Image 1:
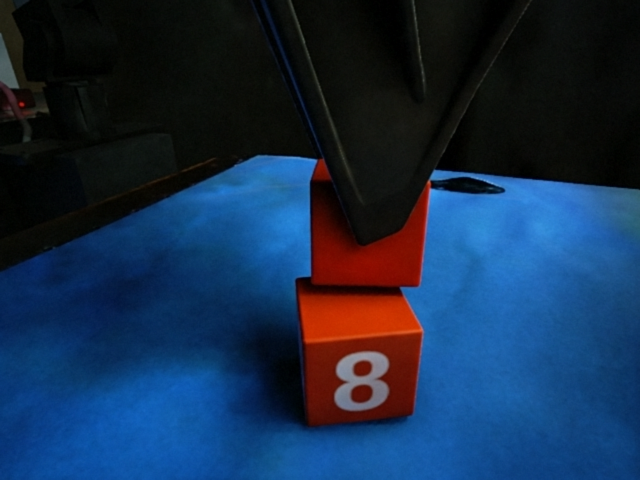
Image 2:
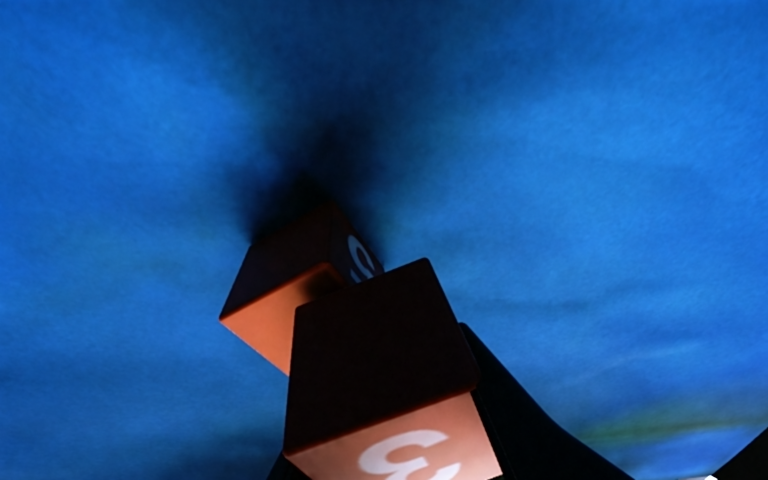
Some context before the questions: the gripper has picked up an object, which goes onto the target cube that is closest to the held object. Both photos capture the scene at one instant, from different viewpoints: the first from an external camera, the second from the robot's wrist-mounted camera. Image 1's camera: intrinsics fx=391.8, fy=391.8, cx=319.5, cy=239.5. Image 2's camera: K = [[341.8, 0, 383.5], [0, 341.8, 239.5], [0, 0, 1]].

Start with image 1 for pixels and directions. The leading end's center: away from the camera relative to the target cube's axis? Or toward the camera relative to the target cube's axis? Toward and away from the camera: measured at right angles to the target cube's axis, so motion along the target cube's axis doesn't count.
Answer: Away
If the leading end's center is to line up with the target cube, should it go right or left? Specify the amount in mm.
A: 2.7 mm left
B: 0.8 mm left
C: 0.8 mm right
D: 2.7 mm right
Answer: A
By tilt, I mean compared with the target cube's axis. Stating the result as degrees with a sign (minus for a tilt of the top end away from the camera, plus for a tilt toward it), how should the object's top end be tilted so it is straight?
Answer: +4°
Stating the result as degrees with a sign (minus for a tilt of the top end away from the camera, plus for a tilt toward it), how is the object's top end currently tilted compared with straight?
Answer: -4°
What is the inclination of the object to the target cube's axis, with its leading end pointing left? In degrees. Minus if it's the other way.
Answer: 1
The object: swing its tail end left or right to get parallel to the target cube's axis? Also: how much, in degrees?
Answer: 1° left
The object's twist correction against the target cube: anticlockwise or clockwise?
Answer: The twist correction is anticlockwise.
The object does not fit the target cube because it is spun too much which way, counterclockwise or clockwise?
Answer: clockwise
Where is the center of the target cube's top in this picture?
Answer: (352, 300)
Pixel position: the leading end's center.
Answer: (362, 264)
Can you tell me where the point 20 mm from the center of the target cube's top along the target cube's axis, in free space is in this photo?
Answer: (353, 233)
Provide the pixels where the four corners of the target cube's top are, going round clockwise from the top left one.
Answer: (294, 276), (391, 268), (425, 330), (301, 341)
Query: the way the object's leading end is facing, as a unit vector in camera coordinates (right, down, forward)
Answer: [0.00, 0.93, 0.37]
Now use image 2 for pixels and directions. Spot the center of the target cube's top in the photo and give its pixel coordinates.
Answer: (310, 331)
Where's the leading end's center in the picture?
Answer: (383, 325)
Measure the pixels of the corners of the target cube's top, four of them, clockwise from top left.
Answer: (214, 320), (326, 260), (396, 342), (298, 386)
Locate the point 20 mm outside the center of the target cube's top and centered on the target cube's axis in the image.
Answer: (300, 414)
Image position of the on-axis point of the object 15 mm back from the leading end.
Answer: (395, 382)
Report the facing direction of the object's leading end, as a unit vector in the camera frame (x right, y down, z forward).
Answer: [-0.16, -0.53, 0.83]
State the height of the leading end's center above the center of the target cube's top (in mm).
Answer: 1.8
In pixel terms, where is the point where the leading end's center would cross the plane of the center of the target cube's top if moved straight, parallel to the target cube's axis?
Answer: (382, 319)
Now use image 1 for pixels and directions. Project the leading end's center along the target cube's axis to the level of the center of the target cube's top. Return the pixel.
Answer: (362, 269)
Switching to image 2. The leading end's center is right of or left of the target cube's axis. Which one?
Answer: Right
